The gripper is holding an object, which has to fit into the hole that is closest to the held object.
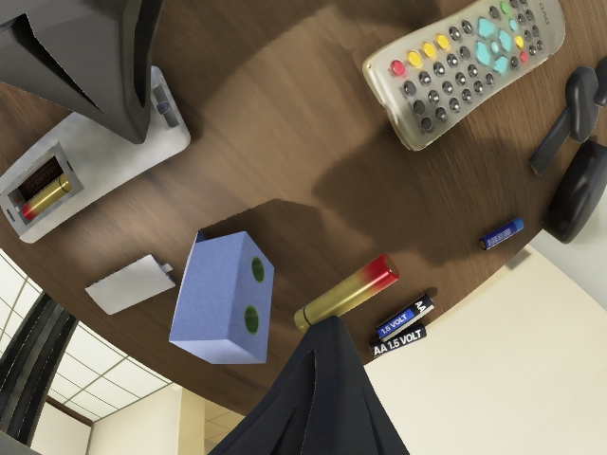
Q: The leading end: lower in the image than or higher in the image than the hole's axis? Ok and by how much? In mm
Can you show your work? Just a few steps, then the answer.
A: Leading end at (301, 323), hole at (251, 319)
Gap along the axis ≈ 22.0 mm
Pushed straight in, it lands at (254, 328)
Its miss has a component of 8.5 px toward the bottom of the picture
Scale that way ≈ 2.29 px/mm
Offset = 8.5 / 2.29 = 3.7 mm
Answer: Lower, 3.7 mm
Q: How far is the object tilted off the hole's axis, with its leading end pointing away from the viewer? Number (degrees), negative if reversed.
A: 21
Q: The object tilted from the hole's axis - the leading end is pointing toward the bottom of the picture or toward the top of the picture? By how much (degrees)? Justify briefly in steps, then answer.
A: Leading end at (301, 323)
30 mm back along its center line: (359, 287)
If it were straight, that would be at (375, 312)
The difference has a component of 26.7 px toward the top of the picture
At about 2.7 px/mm, that's 26.7 / 2.7 = 9.9 mm
Its rear end leans asin(9.9 / 30) = 19° that way, so its leading end points toward the bottom of the picture
Answer: Down, 19°
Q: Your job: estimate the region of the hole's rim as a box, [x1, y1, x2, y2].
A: [245, 306, 258, 333]
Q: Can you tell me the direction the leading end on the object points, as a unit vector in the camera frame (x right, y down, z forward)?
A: [-0.68, 0.59, 0.45]
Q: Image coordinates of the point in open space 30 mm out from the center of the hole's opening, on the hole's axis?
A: (318, 311)
